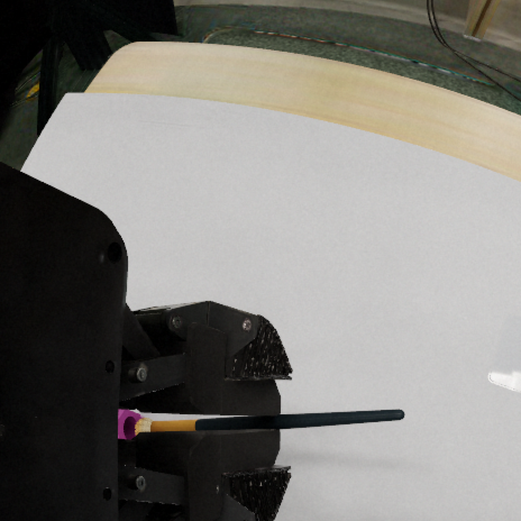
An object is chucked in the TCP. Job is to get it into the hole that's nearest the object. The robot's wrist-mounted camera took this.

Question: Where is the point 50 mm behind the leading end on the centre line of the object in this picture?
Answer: x=197, y=426
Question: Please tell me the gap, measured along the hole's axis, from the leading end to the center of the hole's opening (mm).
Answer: 2.3 mm
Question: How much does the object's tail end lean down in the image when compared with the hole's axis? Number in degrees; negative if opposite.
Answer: 0
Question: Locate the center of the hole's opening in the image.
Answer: x=130, y=428
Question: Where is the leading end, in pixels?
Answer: x=137, y=428
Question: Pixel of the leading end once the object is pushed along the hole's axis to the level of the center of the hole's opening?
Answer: x=135, y=429
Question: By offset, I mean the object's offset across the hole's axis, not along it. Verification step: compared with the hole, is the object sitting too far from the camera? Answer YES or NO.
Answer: YES
